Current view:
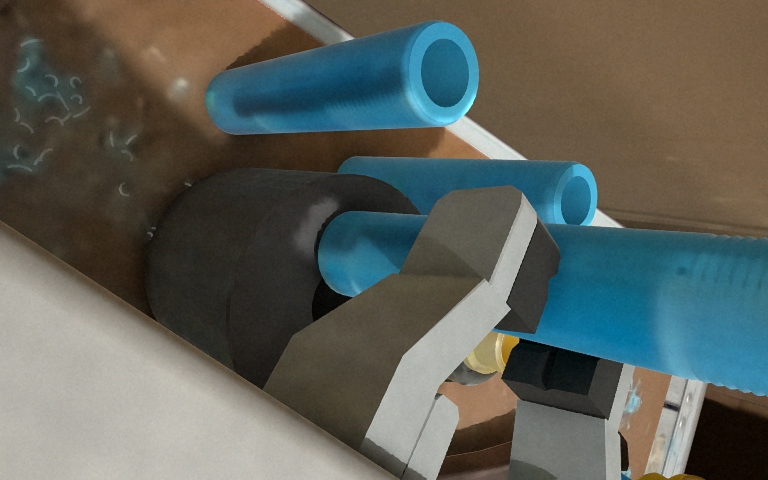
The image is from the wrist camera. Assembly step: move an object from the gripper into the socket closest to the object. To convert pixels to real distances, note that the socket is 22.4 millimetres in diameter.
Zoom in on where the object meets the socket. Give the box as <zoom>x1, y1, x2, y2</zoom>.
<zoom>240, 40, 680, 480</zoom>
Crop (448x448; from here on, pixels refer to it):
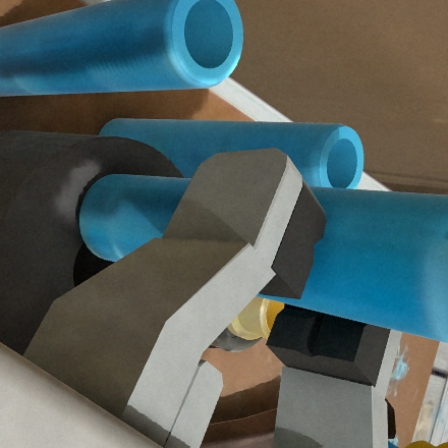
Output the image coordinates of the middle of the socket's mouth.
(110, 267)
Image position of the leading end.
(114, 216)
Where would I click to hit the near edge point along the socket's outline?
(75, 258)
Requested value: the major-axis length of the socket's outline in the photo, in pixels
88
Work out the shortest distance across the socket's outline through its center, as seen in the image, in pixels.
69
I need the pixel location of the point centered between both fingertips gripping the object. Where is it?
(314, 232)
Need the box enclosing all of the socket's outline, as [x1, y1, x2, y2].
[73, 224, 144, 310]
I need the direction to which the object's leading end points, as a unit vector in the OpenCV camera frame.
[-0.65, -0.08, 0.75]
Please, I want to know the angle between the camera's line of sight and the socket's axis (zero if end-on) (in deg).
38
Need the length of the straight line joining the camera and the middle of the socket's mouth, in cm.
15.6 cm
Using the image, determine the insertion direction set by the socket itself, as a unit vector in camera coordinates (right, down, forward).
[-0.62, -0.12, 0.77]
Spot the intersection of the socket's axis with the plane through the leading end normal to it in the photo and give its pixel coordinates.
(116, 270)
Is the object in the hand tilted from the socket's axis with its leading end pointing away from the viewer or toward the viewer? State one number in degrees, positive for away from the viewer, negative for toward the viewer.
-1
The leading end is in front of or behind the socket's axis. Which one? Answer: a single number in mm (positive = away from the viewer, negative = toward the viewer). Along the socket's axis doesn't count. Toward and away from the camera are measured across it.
-6
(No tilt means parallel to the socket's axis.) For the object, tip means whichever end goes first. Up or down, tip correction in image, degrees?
Up 3°
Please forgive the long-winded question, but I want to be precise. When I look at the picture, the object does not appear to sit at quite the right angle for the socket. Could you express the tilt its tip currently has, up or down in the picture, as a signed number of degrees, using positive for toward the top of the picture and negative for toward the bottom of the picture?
-3°
